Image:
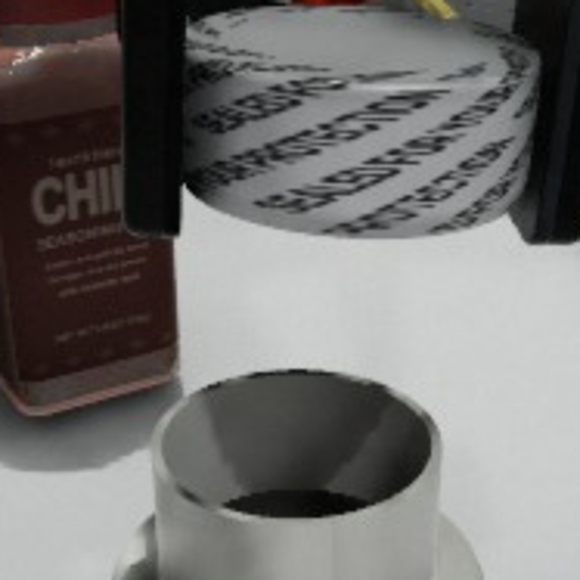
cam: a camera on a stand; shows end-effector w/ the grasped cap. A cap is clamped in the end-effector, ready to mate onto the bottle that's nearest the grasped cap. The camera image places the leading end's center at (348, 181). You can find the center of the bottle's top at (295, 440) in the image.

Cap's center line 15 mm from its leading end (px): (358, 50)
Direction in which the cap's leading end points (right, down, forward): [-0.04, 0.89, 0.44]
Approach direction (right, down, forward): [0.02, 0.87, 0.49]
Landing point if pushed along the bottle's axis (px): (346, 380)

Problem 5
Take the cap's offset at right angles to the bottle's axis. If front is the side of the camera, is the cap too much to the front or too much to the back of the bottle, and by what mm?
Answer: Too much to the back, 14.0 mm.

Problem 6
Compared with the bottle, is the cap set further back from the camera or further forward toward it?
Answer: Further back

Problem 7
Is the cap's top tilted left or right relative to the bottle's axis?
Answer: Right

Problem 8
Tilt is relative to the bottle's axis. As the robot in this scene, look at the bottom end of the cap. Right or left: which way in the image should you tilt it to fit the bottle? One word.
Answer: right

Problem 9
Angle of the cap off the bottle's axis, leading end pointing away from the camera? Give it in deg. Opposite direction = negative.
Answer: -3
